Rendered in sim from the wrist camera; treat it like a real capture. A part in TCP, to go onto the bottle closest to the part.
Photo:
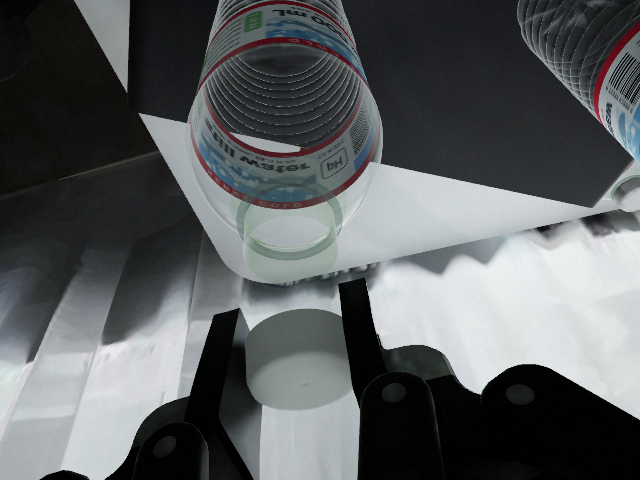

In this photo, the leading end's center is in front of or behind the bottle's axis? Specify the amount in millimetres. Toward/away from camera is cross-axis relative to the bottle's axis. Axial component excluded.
16.5 mm behind
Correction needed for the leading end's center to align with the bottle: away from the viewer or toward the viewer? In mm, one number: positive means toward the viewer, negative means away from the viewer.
+16.5
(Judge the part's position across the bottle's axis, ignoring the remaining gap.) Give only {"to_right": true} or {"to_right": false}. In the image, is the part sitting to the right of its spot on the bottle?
{"to_right": true}
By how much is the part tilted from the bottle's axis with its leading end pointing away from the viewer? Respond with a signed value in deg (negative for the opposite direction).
0
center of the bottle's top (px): x=290, y=223
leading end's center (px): x=300, y=344
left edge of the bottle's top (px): x=236, y=226
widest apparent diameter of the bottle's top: 107 px
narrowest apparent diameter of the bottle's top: 79 px
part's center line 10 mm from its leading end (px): x=304, y=379
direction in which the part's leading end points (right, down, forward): [-0.13, -0.68, 0.73]
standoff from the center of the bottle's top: 26.8 mm
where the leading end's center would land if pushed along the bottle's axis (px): x=296, y=266
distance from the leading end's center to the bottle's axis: 16.6 mm
